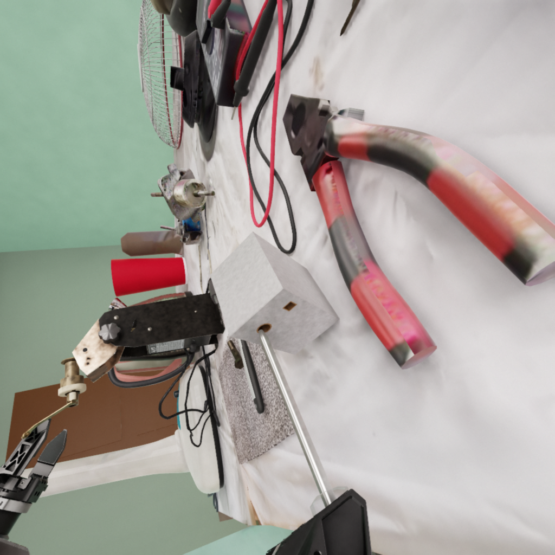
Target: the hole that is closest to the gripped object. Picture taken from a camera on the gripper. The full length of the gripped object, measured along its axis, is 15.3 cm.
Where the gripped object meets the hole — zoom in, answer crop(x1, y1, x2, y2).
crop(210, 290, 310, 390)
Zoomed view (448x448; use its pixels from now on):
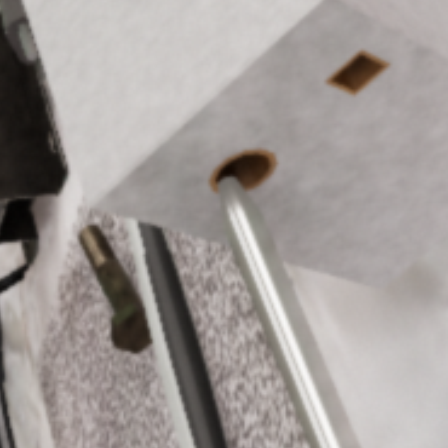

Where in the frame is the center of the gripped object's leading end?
(227, 182)

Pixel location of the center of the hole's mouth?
(243, 172)

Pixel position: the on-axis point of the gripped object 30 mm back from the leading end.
(319, 407)

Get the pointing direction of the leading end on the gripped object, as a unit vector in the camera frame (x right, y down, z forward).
[-0.36, -0.66, 0.66]

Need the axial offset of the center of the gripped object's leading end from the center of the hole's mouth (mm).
2.4 mm

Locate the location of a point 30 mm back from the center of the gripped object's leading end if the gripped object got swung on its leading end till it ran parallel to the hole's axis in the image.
(320, 409)

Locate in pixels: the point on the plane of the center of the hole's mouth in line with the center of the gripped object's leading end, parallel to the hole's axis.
(220, 167)

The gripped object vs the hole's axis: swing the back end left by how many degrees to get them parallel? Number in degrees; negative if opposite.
0

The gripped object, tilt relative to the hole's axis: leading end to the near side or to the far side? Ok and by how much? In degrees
far side, 1°

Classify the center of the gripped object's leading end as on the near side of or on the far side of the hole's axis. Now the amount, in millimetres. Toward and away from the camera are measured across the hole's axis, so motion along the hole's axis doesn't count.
near side, 3.1 mm

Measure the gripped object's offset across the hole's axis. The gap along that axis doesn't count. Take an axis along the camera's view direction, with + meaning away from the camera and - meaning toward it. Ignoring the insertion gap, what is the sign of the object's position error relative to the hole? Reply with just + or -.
-
